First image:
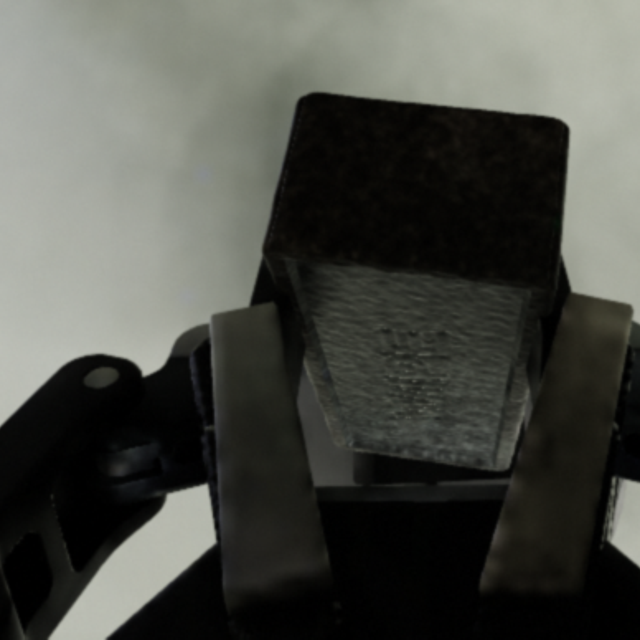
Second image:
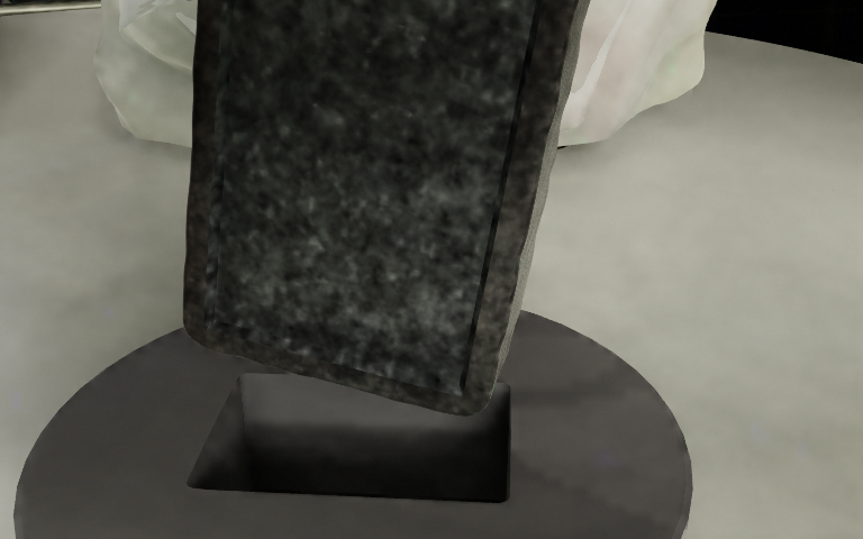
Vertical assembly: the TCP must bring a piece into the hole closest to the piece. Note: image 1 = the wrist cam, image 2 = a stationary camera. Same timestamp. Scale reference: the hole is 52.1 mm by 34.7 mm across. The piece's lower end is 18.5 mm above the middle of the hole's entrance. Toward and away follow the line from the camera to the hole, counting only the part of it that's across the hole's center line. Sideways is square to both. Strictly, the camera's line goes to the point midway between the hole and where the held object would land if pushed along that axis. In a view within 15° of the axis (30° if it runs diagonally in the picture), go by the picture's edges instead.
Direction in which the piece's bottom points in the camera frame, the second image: [-0.15, 0.89, 0.43]
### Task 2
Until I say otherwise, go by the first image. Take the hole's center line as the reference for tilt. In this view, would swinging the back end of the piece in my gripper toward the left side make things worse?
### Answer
No
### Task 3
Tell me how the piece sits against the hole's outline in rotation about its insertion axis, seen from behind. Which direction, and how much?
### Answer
Clockwise, 9 degrees
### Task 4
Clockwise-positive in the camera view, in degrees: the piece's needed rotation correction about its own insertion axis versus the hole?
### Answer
-9°
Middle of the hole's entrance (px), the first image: [437, 423]
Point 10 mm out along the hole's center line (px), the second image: [358, 382]
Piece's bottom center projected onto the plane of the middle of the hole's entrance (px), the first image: [439, 423]
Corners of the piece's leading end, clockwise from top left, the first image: [359, 344], [514, 364], [503, 473], [340, 449]
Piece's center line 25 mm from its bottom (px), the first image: [427, 377]
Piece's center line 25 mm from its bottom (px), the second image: [378, 199]
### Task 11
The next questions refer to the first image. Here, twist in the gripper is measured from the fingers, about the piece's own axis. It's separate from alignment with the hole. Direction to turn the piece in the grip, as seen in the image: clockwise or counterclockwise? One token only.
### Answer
counterclockwise
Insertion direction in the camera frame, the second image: [0.00, 0.90, 0.43]
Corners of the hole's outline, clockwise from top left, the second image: [239, 372], [510, 383], [510, 504], [182, 488]
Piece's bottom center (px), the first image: [428, 406]
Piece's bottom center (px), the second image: [358, 339]
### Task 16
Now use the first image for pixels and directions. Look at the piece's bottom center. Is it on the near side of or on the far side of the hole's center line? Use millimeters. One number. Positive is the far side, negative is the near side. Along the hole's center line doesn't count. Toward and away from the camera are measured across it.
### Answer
-0.2
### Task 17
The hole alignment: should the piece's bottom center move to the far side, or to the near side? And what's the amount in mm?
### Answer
0.2 mm to the far side
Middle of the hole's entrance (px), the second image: [360, 431]
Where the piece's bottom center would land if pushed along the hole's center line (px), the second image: [363, 431]
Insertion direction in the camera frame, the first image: [0.20, 0.43, 0.88]
